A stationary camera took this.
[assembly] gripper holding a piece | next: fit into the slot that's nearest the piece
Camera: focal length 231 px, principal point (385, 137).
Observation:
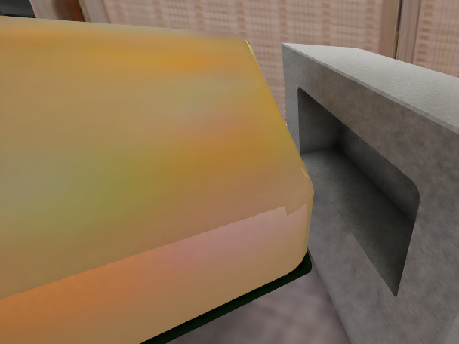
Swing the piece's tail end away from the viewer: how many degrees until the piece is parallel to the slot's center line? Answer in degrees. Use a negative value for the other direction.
-1

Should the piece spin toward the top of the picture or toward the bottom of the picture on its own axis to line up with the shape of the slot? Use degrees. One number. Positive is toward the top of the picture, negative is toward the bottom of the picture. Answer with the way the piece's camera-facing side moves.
16
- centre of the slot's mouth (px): (334, 165)
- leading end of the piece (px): (274, 132)
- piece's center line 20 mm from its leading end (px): (187, 144)
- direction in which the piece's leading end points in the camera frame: [0.81, -0.16, 0.56]

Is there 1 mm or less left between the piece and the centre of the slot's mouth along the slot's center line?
no
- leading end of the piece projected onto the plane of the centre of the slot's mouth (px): (327, 125)
